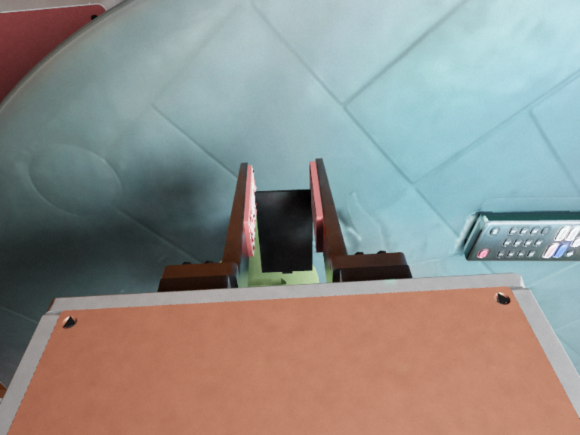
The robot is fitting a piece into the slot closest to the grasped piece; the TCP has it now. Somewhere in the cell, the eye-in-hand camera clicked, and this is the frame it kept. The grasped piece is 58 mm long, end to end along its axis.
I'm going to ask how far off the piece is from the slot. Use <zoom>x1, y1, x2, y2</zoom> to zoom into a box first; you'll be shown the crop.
<zoom>150, 130, 400, 380</zoom>
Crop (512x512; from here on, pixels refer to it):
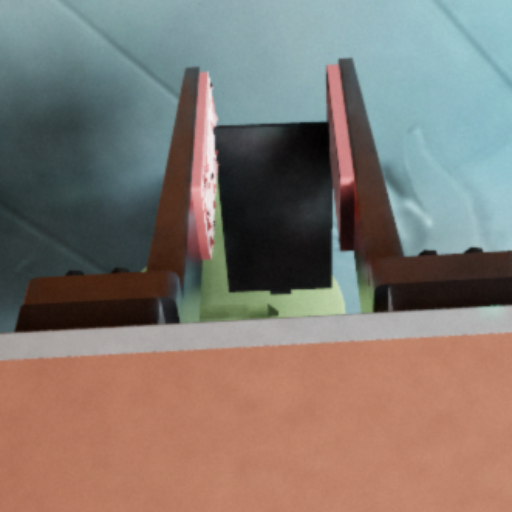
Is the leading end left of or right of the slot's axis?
right
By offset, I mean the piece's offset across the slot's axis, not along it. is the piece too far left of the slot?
no
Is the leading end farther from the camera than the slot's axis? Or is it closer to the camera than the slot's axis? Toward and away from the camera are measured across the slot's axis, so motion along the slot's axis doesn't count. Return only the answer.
closer
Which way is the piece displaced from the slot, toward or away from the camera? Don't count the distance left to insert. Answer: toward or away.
toward
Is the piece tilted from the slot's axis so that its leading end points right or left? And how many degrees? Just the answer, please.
0.0 degrees
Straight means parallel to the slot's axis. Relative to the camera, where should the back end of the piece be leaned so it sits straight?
Toward the camera
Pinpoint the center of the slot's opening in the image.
[230, 311]
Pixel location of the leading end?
[280, 292]
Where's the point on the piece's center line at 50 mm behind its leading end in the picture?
[273, 147]
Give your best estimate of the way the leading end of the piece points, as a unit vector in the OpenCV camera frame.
[0.03, 0.79, 0.61]
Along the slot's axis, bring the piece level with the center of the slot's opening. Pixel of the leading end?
[283, 359]
